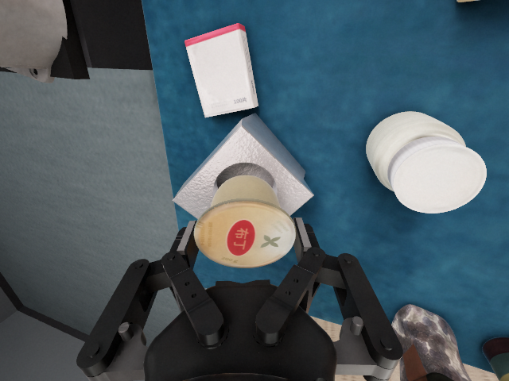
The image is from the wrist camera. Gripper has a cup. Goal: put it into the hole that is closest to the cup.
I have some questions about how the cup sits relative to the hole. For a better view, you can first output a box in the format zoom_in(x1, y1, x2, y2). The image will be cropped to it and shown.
zoom_in(180, 130, 320, 270)
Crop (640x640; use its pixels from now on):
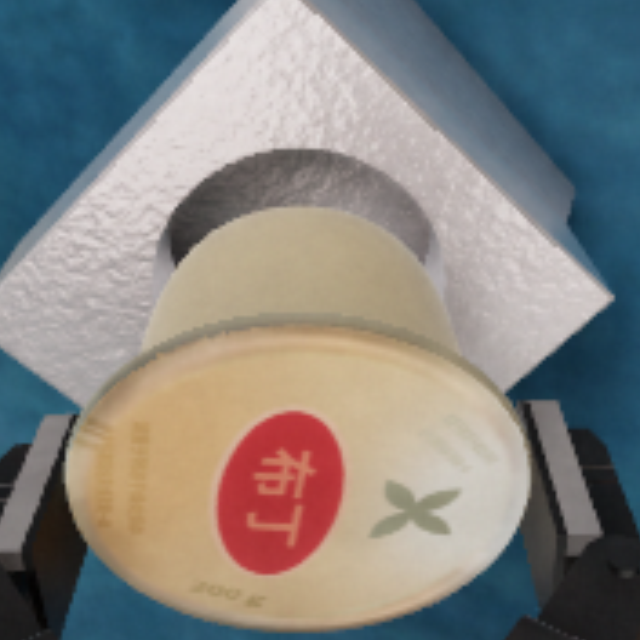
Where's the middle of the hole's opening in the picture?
(299, 288)
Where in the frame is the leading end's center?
(301, 310)
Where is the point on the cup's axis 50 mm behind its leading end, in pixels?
(300, 501)
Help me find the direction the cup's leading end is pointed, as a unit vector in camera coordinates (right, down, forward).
[-0.03, -0.61, 0.79]
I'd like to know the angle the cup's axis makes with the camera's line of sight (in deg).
40°
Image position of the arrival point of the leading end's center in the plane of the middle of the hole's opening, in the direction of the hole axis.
(301, 289)
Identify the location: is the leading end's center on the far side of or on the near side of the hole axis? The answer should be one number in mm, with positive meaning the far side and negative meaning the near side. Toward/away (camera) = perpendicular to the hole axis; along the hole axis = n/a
+0.2
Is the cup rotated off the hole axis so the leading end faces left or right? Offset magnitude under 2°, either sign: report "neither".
neither
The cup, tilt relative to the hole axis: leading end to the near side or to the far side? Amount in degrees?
Near side, 14°
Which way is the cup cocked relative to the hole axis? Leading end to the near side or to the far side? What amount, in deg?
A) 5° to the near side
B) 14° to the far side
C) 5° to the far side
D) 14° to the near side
D
